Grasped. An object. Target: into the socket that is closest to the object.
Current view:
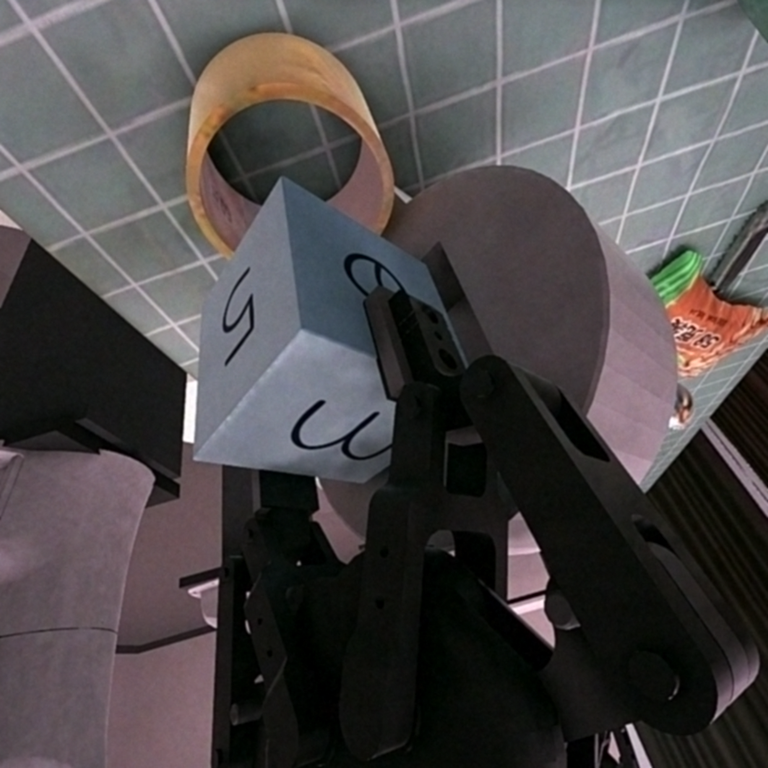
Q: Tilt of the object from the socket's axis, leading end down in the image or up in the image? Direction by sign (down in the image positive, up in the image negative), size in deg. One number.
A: +0.9
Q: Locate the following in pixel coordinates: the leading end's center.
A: (395, 372)
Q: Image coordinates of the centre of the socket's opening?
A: (408, 350)
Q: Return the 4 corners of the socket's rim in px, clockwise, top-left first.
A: (439, 240), (502, 372), (377, 464), (348, 337)
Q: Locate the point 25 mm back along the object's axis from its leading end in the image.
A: (347, 354)
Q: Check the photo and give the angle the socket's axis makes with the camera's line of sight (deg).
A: 50.4
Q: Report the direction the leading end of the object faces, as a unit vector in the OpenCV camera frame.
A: [0.75, 0.25, 0.62]
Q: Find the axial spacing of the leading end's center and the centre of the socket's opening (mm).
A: 2.7
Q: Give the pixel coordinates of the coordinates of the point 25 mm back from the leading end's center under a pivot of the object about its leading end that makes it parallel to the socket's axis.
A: (347, 355)
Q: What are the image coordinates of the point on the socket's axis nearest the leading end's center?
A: (404, 348)
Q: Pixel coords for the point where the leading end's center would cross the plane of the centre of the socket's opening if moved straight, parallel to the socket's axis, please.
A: (400, 374)
